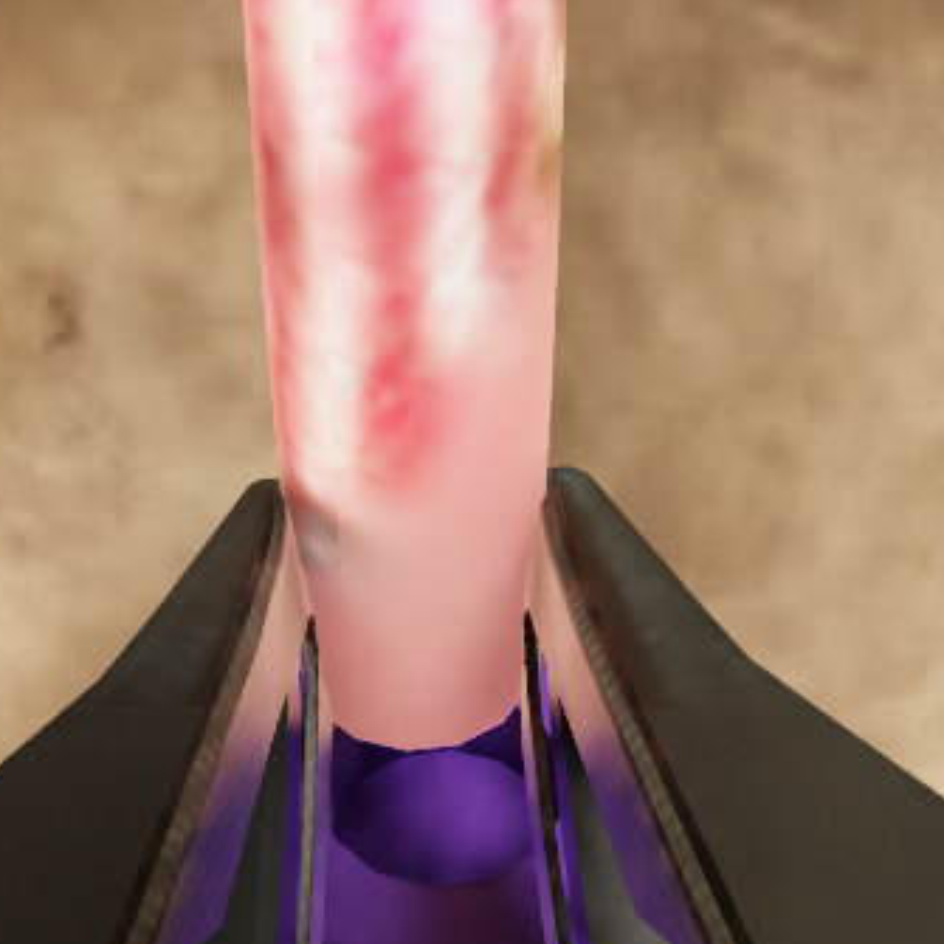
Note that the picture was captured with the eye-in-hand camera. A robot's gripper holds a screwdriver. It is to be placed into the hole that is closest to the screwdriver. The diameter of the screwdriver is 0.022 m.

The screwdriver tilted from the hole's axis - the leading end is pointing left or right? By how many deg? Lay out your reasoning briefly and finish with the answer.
Leading end at (417, 678)
50 mm back along its center line: (409, 189)
If it were straight, that would be at (400, 215)
The difference has a component of 9.0 px right
At about 14.22 px/mm, that's 9.0 / 14.22 = 0.6 mm
Its rear end leans asin(0.6 / 50) = 1° that way, so its leading end points left
=> 1° left
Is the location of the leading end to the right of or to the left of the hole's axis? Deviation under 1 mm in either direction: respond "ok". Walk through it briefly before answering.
Leading end at (417, 678), hole at (443, 781)
Gap along the axis ≈ 18.3 mm
Pushed straight in, it lands at (421, 782)
Its miss has a component of 21.9 px left
Scale that way ≈ 9.52 px/mm
Offset = 21.9 / 9.52 = 2.3 mm
=> Left
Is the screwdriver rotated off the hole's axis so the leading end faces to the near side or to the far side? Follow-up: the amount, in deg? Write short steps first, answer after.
If it were straight, the screwdriver would be seen about 38° from end-on
It's seen about 43° from end-on
Its rear end leans 43 - 38 = 5° to the far side, so its leading end points to the near side
=> 5° to the near side
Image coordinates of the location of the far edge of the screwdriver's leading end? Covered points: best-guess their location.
(416, 606)
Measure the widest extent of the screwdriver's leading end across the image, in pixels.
215
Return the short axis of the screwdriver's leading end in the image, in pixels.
151
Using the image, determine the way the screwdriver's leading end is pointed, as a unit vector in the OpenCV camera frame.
[0.02, 0.92, 0.40]
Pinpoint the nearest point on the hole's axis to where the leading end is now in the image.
(441, 677)
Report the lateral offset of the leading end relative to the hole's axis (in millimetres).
2.3
